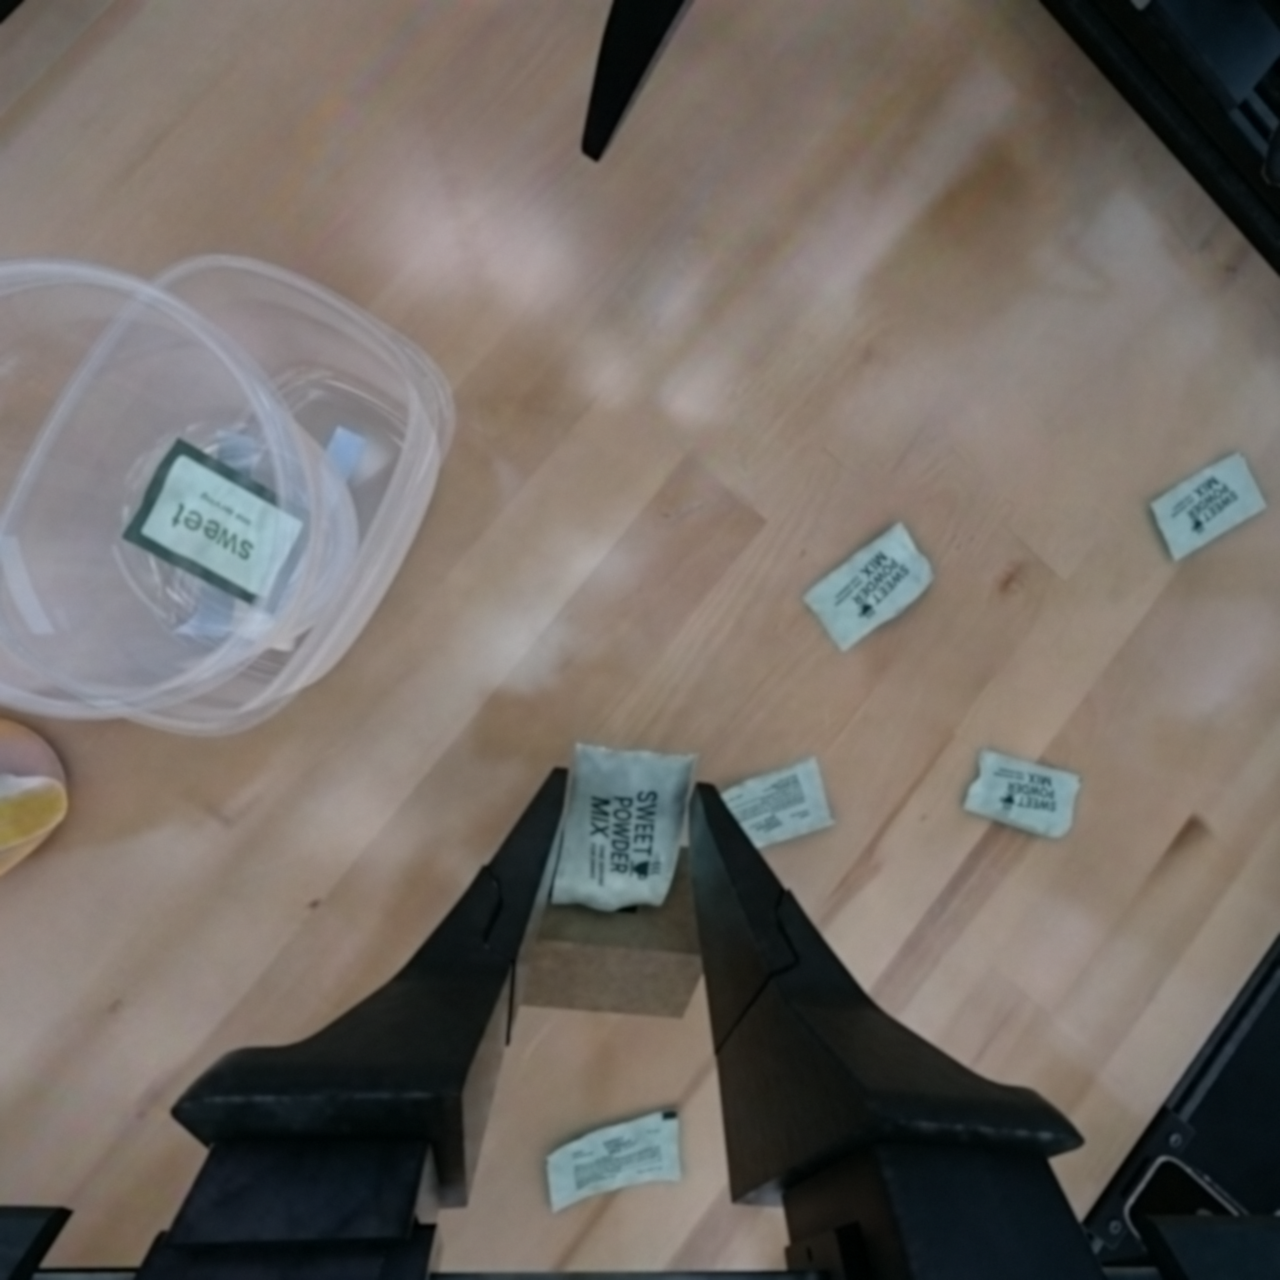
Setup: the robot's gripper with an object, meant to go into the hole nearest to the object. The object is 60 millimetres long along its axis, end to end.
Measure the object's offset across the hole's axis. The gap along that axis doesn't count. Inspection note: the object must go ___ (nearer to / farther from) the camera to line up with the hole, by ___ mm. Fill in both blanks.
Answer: Farther from, 2.0 mm
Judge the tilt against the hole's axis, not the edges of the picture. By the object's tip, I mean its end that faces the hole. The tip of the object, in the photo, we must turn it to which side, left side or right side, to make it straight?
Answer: left
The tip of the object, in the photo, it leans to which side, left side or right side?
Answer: right
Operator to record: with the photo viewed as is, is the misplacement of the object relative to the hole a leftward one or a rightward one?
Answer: Rightward
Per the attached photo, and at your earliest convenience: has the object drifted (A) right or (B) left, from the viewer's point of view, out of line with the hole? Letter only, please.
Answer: A
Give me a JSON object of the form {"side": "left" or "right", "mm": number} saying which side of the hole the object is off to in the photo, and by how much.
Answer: {"side": "right", "mm": 6.2}
